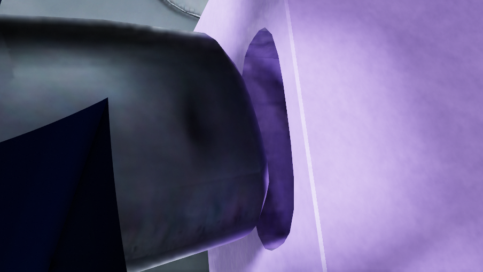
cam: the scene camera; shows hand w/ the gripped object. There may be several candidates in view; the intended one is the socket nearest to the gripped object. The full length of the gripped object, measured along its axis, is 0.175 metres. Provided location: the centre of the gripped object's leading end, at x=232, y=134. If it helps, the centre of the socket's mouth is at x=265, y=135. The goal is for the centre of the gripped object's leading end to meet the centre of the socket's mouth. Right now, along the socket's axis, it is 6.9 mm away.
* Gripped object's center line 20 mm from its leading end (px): x=145, y=141
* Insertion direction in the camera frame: [0.91, 0.04, 0.41]
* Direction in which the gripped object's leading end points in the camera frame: [0.72, -0.01, 0.69]
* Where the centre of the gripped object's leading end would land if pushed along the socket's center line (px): x=264, y=134
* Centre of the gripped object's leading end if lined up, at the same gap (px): x=233, y=135
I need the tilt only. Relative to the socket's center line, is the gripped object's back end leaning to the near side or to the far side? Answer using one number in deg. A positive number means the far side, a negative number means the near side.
-19
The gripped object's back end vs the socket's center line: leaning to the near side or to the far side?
Near side
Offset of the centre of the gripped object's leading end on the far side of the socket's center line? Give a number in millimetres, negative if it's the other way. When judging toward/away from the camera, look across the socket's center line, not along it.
0.3
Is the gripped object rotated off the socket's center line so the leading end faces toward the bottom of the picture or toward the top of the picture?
Up
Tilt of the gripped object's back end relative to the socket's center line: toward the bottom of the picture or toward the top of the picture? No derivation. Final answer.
Down
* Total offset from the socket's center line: 0.4 mm
